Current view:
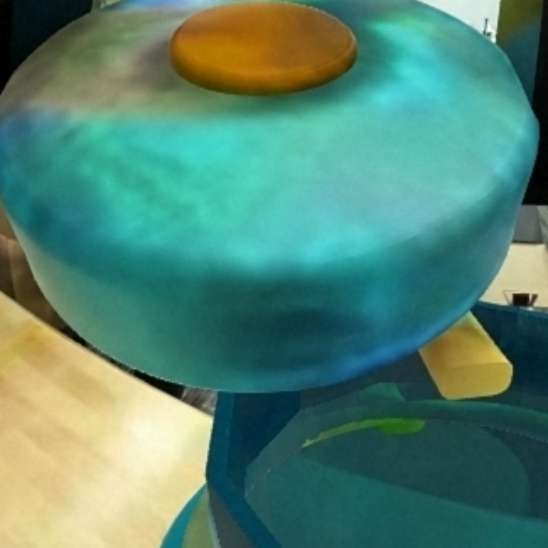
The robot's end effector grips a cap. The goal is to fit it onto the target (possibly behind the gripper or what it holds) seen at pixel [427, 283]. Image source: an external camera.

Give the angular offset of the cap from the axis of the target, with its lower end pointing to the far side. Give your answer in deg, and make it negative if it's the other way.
26

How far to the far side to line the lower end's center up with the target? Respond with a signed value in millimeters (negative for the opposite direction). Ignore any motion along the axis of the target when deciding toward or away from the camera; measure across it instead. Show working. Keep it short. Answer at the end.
Lower end at (266, 167), target at (427, 283)
Gap along the axis ≈ 16.3 mm
Pushed straight on, it lands at (263, 275)
Its miss has a component of 4.2 px to the near side
Scale that way ≈ 2.81 px/mm
Offset = 4.2 / 2.81 = 1.5 mm
=> 1.5

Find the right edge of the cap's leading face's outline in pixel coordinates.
(509, 184)

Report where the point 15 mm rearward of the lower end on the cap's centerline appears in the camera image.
(261, 71)

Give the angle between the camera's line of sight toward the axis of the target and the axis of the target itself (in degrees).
66

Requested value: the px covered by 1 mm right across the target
6.5

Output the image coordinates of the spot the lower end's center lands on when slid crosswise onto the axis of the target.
(439, 180)
